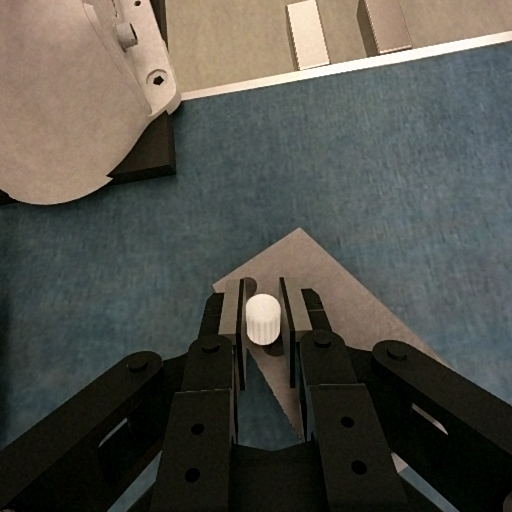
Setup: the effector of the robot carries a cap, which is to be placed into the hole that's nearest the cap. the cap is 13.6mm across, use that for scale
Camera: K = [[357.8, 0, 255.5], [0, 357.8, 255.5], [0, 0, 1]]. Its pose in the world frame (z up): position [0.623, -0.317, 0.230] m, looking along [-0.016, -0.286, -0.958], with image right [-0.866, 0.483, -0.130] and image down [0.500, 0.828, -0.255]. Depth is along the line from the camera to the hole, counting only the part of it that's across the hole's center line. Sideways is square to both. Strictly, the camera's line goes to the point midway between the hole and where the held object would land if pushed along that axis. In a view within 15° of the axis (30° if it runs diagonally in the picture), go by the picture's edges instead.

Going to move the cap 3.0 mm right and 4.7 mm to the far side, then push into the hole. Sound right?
No. That move goes the wrong way. Tilt the cap's back end 17° left and 10° to the far side, pivoting on its leading end. Move the cap 3.0 mm right and 4.7 mm to the near side. Then push it straight in.

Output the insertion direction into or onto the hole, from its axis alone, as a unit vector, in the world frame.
[0.00, 0.51, -0.86]

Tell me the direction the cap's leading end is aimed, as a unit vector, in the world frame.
[0.30, 0.36, -0.88]

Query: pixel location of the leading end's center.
(263, 331)

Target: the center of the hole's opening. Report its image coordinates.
(277, 340)

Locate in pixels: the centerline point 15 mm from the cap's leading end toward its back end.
(262, 311)

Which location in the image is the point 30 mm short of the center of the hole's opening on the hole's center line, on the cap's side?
(251, 300)

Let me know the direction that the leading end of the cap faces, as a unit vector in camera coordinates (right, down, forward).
[0.03, 0.67, 0.74]

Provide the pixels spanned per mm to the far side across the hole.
2.0

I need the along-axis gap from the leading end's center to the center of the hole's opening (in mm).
4.3 mm

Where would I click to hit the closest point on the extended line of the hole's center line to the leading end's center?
(274, 335)

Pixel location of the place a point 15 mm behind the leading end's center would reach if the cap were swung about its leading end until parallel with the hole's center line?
(250, 312)

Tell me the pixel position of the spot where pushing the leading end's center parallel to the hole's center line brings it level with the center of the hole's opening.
(266, 336)
